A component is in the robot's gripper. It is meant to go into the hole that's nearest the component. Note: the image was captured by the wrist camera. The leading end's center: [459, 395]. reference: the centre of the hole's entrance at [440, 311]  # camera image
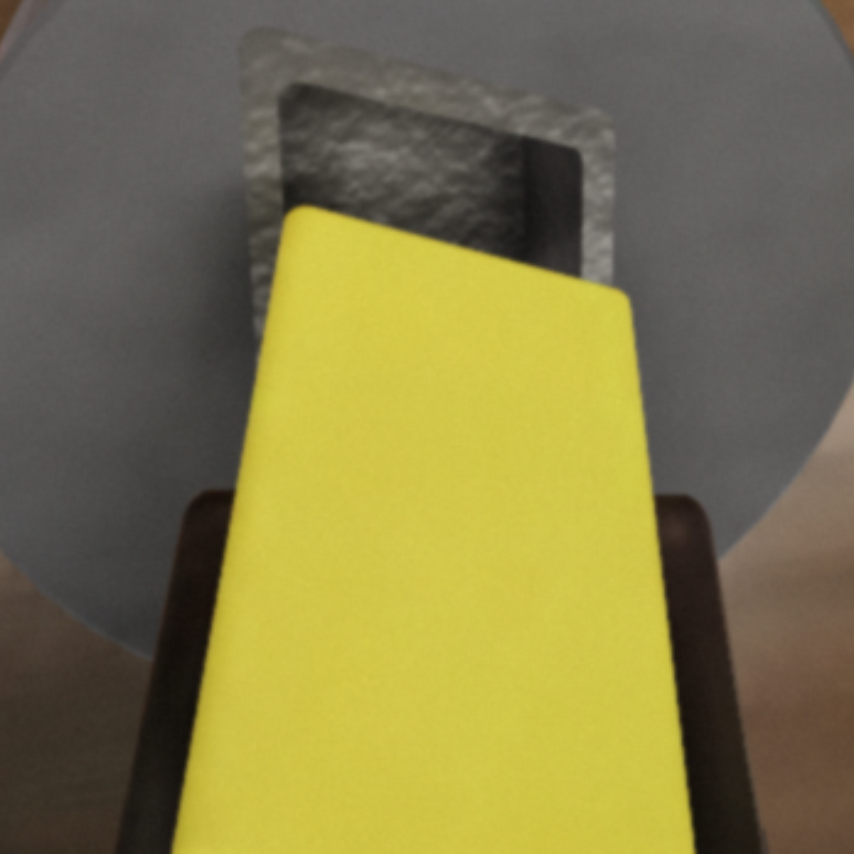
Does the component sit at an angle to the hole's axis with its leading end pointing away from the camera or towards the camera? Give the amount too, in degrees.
Towards, 17 degrees

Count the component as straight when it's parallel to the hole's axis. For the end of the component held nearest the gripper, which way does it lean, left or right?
left

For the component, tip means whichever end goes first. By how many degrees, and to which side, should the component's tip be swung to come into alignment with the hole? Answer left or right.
16 degrees, left

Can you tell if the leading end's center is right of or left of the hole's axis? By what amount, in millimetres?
Left, 0.5 mm
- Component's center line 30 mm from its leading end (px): [451, 814]
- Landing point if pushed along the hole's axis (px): [435, 310]
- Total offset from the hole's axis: 0.6 mm
